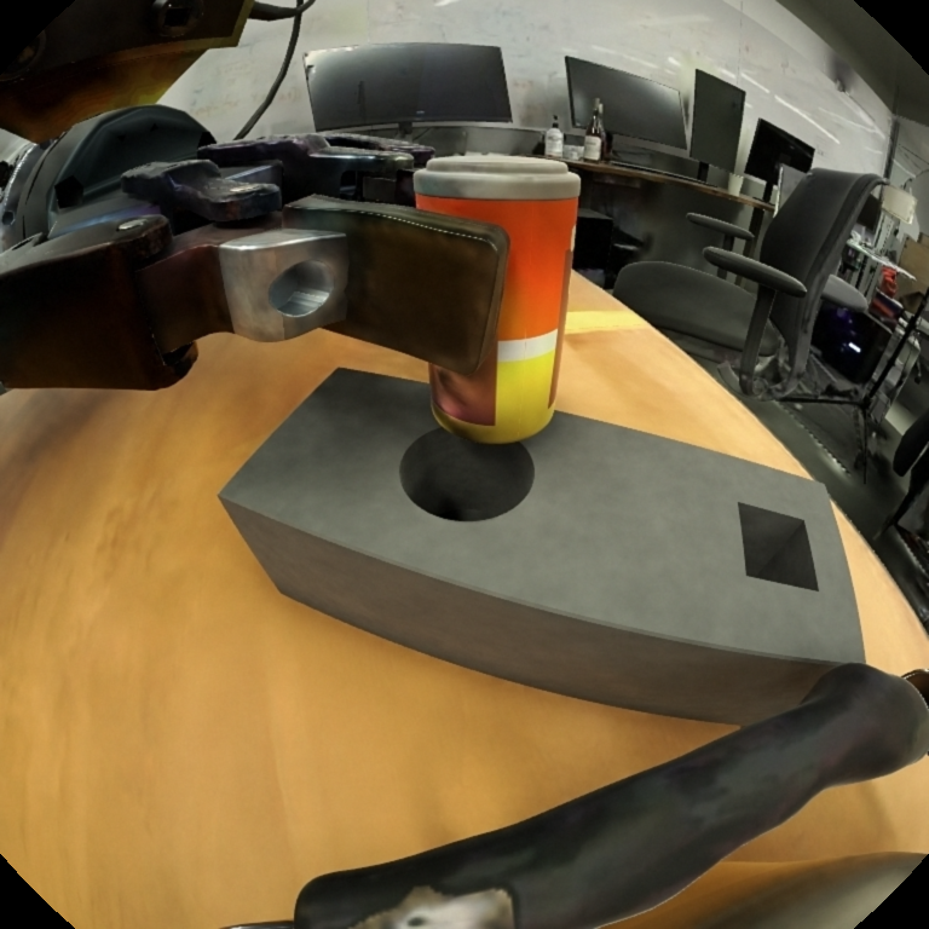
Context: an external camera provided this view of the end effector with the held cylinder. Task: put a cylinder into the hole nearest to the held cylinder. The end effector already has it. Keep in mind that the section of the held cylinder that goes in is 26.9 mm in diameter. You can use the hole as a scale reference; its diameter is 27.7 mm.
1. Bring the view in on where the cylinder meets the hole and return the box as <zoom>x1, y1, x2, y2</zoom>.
<zoom>150, 130, 720, 700</zoom>
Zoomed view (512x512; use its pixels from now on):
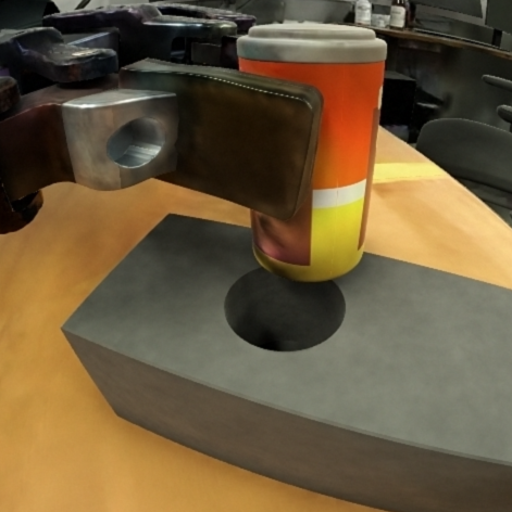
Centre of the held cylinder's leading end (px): (308, 247)
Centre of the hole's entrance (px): (284, 302)
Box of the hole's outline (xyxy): [224, 263, 345, 351]
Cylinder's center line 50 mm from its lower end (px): (311, 30)
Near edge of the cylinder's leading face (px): (307, 284)
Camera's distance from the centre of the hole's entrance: 8.4 cm
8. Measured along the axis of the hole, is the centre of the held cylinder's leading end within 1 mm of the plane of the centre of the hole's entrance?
No
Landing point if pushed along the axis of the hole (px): (307, 264)
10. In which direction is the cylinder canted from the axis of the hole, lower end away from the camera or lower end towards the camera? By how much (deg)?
0°
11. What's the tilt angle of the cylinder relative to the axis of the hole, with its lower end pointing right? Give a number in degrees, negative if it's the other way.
+1
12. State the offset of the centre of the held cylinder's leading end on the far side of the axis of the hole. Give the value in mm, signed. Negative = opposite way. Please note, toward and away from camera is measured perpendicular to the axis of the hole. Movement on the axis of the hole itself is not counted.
+14
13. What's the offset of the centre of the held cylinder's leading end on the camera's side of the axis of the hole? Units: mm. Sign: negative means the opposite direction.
-14
